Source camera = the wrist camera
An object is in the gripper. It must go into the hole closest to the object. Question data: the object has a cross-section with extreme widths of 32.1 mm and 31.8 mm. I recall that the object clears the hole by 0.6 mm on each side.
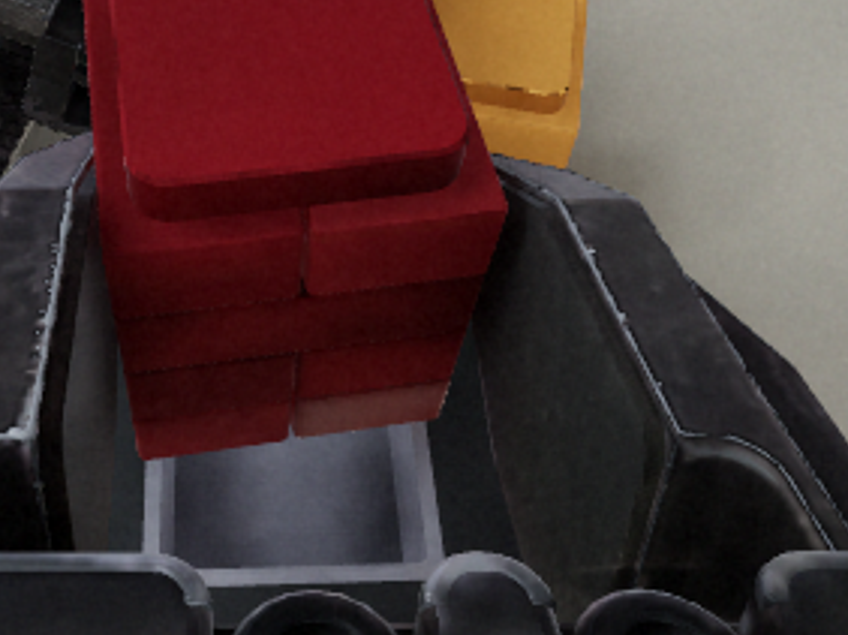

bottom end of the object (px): (267, 310)
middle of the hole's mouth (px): (287, 439)
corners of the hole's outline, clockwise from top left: (165, 333), (397, 326), (428, 562), (158, 571)
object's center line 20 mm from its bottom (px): (271, 207)
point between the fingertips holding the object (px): (279, 182)
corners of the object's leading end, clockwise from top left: (116, 214), (374, 184), (441, 420), (138, 463)
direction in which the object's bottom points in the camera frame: [0.00, 0.63, 0.78]
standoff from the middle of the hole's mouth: 29 mm
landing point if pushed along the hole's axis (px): (268, 419)
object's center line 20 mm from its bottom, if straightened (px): (267, 208)

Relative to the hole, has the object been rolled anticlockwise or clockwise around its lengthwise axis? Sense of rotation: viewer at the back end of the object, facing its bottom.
anticlockwise

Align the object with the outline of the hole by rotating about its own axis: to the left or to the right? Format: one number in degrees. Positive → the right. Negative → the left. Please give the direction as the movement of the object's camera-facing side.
-7

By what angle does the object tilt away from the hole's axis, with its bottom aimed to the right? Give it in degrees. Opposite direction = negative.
-1

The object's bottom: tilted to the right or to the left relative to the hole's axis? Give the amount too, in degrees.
1 degree left

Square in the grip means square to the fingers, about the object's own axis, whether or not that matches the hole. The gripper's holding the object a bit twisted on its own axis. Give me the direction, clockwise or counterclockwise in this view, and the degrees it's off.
Counterclockwise, 8°

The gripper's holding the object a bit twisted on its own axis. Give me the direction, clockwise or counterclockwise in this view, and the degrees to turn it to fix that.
Clockwise, 8°

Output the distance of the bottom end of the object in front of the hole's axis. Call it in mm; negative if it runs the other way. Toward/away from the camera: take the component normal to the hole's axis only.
-3

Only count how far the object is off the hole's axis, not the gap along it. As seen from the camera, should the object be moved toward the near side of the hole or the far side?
near

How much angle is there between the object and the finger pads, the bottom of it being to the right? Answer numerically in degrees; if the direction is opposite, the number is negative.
1

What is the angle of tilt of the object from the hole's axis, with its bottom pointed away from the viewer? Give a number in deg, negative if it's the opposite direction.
0
